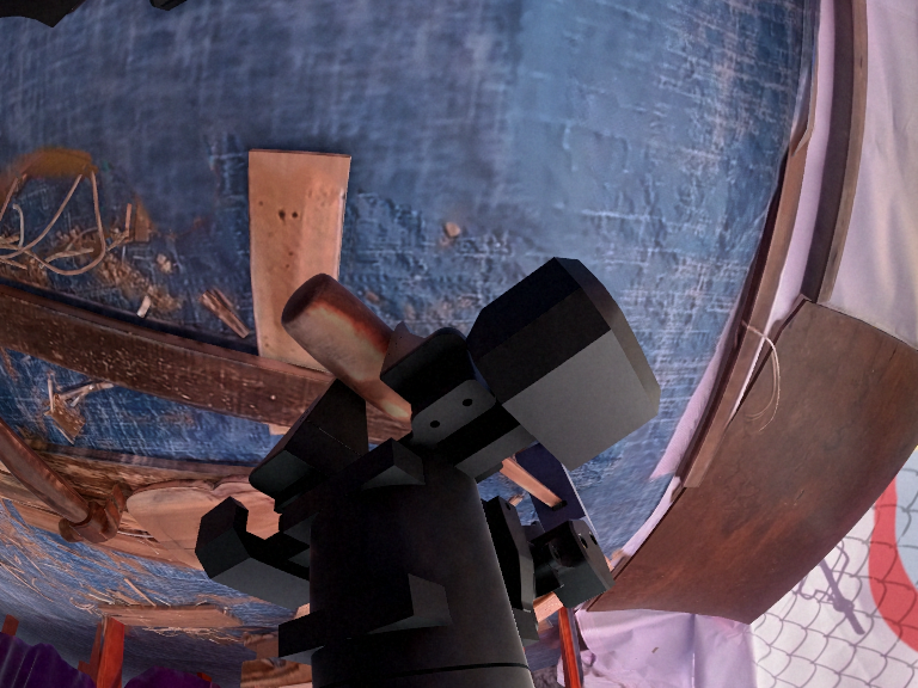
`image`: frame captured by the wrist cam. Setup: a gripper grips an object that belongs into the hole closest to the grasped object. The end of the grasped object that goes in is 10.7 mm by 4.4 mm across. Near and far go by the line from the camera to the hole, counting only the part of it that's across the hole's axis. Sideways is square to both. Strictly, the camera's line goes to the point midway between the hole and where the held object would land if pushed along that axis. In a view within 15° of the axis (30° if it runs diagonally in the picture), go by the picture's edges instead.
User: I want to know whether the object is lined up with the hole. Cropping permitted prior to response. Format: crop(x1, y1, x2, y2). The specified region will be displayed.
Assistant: crop(500, 440, 620, 560)
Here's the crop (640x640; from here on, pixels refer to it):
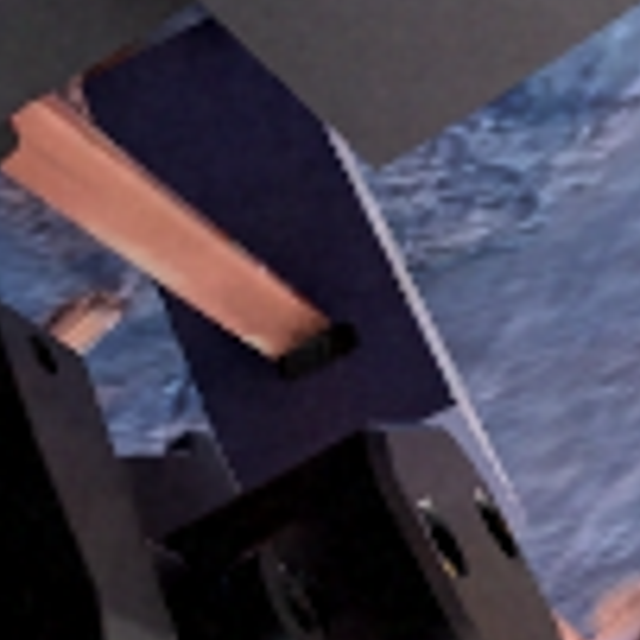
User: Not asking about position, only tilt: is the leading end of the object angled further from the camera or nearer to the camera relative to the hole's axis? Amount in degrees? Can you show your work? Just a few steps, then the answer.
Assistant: If it were straight, the object would be seen about 32° from end-on
It's seen about 31° from end-on
Its tail end leans 32 - 31 = 1° nearer to the camera, so its leading end points further from the camera
Answer: further, 1°
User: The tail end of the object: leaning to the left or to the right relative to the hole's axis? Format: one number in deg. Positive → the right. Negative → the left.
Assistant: -9
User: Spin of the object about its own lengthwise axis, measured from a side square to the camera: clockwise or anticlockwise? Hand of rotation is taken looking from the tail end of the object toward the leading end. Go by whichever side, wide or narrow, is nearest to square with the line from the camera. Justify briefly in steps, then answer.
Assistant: Across its leading end, its midline runs from (273, 357) to (331, 322)
Square to the camera, that would run from (280, 367) to (324, 313)
So it's rolled about 24° clockwise
Answer: clockwise
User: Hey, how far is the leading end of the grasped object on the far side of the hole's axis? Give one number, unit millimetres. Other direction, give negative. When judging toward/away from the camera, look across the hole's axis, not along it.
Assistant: 2.1
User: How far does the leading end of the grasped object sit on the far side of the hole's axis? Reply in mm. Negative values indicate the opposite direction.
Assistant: 2.1
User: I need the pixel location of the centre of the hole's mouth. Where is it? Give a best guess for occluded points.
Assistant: (318, 351)
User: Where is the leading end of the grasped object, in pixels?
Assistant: (302, 340)
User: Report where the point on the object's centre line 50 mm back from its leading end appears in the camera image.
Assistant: (153, 222)
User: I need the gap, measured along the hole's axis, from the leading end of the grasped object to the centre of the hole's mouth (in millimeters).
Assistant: 1.9 mm
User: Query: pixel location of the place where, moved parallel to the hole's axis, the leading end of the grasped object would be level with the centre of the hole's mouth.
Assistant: (306, 345)
